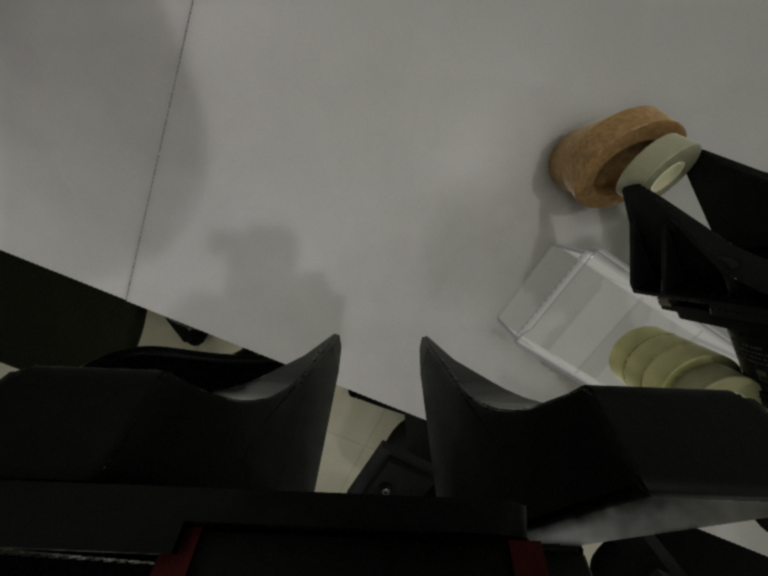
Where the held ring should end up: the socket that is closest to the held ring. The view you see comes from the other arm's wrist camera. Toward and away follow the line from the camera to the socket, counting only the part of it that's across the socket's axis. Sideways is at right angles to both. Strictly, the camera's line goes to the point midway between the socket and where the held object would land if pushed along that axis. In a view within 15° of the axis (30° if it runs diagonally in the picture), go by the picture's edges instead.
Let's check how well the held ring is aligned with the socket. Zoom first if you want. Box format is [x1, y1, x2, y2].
[540, 70, 710, 240]
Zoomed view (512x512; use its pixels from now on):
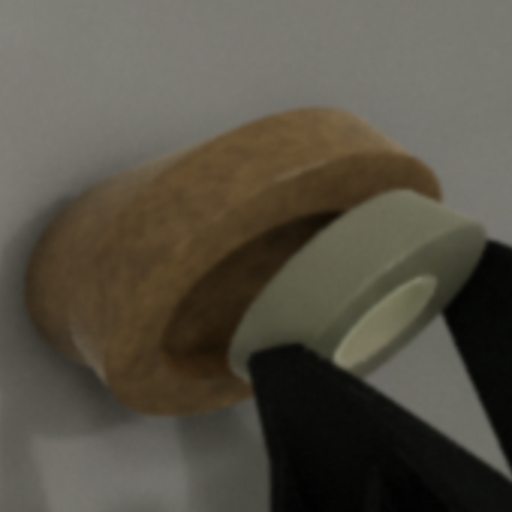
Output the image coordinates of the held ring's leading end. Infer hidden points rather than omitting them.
(316, 287)
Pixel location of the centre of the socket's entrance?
(263, 302)
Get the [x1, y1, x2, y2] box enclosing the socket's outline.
[160, 211, 374, 379]
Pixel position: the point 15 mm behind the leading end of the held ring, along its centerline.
(372, 318)
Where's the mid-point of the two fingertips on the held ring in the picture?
(394, 290)
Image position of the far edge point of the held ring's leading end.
(336, 317)
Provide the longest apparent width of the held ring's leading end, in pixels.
253 px
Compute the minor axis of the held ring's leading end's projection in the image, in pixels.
77 px
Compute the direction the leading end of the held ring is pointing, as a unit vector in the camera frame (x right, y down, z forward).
[-0.39, -0.72, 0.57]
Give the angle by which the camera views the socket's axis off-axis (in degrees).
52.5 deg
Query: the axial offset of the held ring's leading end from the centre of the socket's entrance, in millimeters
12.0 mm
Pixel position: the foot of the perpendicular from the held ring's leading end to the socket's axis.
(289, 329)
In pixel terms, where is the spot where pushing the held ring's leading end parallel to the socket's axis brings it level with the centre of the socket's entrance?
(288, 260)
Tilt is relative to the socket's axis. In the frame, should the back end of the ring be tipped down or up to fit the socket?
down
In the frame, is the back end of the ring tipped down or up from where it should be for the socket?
up
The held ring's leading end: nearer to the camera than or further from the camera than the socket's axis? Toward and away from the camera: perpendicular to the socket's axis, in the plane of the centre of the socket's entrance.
Nearer
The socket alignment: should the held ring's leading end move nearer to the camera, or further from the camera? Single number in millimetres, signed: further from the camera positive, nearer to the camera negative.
7.8
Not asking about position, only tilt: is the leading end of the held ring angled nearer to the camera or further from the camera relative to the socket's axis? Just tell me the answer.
Nearer
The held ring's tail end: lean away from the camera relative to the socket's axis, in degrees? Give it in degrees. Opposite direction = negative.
13.5
